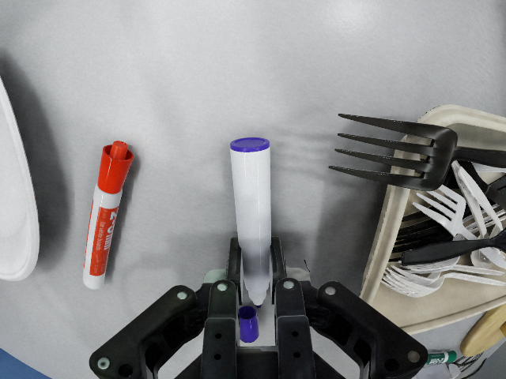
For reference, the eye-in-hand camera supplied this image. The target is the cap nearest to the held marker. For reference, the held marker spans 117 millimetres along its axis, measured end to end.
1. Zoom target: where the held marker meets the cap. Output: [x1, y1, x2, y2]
[210, 250, 310, 350]
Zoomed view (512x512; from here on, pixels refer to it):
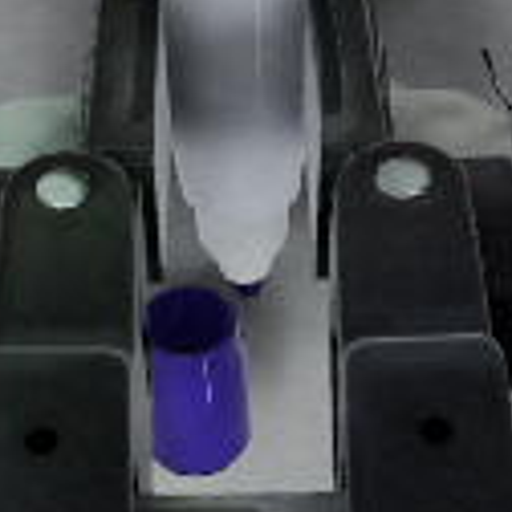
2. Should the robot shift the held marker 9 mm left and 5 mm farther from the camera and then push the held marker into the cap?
Yes. It's already straight, so go ahead.
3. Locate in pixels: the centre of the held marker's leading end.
[249, 291]
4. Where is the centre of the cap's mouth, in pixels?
[187, 320]
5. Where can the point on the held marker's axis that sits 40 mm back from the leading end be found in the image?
[239, 83]
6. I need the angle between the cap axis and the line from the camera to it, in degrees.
39 degrees
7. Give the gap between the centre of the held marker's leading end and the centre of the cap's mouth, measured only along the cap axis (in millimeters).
13 mm
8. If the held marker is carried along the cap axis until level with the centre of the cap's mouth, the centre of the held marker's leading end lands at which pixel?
[250, 345]
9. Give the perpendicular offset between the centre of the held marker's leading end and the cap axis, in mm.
10 mm
